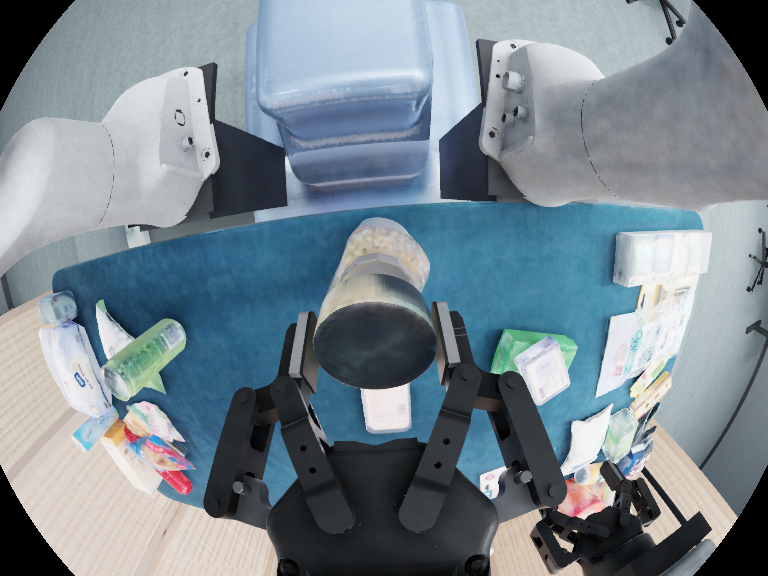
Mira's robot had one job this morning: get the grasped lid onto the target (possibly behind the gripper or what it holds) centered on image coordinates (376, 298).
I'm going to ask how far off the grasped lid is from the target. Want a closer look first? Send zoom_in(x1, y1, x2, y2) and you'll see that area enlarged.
zoom_in(300, 220, 490, 410)
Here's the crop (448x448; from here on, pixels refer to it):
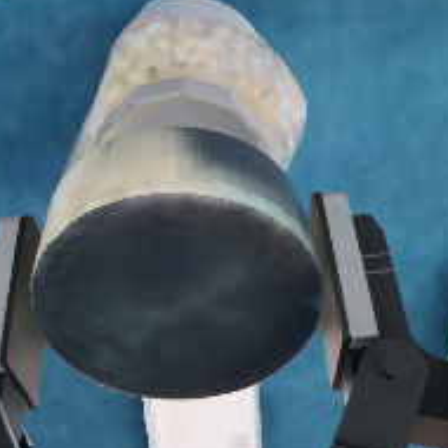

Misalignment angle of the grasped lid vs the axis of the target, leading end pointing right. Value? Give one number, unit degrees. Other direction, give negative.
-2

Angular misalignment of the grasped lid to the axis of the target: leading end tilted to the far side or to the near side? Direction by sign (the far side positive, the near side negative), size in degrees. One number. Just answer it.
-14
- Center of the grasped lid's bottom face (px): (176, 239)
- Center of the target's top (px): (180, 185)
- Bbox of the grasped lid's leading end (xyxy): [47, 125, 305, 329]
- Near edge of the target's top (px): (183, 90)
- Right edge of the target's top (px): (275, 188)
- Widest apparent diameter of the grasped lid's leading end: 259 px
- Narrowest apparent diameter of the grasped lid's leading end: 203 px
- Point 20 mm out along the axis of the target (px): (179, 211)
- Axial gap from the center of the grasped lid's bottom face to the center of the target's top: 38.4 mm
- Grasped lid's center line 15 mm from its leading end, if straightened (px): (175, 268)
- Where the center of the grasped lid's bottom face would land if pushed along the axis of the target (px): (178, 183)
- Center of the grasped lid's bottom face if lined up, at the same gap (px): (178, 241)
